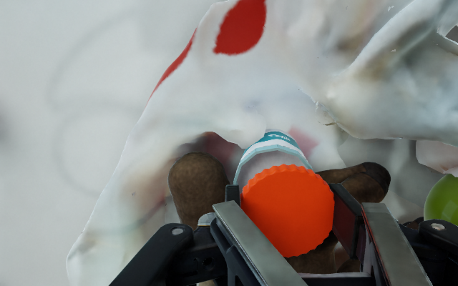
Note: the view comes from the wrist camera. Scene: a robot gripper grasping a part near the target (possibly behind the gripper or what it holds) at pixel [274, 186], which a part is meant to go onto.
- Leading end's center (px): (284, 208)
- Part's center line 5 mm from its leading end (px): (286, 213)
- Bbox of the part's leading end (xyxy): [236, 163, 332, 249]
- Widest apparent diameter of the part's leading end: 97 px
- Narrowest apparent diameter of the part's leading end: 85 px
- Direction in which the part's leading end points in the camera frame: [-0.01, -0.28, 0.96]
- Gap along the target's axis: 0.91 cm
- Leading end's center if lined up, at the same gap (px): (274, 194)
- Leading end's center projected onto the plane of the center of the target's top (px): (283, 200)

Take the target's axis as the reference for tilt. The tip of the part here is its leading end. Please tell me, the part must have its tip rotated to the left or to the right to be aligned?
To the right.

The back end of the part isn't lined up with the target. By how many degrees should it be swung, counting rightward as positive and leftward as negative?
-7°

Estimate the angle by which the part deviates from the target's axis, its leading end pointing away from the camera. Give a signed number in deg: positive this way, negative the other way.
2

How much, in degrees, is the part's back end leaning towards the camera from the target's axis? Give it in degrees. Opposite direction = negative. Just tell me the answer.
2

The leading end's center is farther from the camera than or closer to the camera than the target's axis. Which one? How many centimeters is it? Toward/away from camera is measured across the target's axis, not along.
Farther, 0.90 cm

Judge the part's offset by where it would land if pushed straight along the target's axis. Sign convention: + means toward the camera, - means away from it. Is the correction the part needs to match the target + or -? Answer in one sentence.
The correction is +.
